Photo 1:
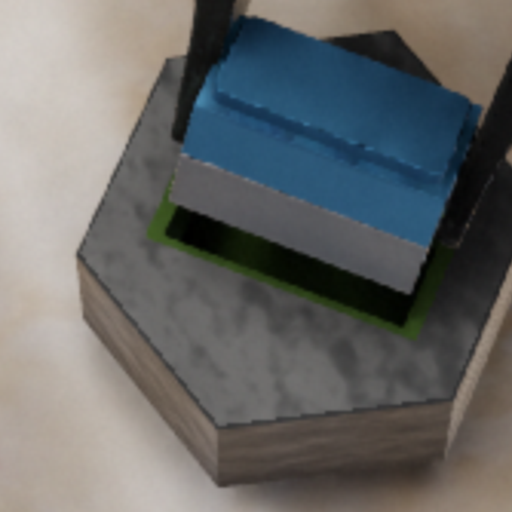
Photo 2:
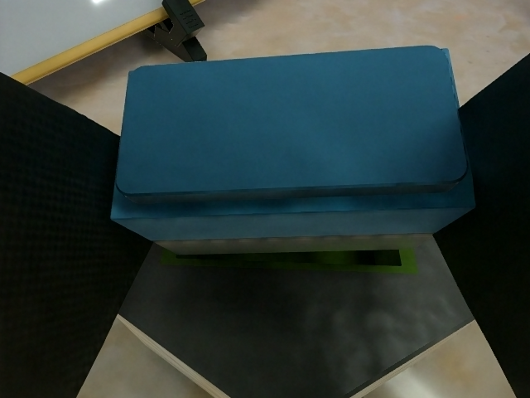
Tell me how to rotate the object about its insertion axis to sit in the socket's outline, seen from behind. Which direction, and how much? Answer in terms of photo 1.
Clockwise, 2 degrees

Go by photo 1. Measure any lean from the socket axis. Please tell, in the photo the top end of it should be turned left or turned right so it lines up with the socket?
left

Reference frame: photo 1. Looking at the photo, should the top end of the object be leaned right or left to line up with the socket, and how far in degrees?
Left, 10°

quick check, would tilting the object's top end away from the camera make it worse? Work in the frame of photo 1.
yes

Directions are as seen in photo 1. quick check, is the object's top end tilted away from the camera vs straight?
yes

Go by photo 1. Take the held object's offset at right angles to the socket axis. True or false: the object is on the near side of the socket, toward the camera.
False

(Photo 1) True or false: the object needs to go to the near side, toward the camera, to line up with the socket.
True

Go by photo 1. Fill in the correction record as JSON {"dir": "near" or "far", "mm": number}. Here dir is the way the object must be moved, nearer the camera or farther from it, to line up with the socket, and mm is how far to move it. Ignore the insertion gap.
{"dir": "near", "mm": 1.6}
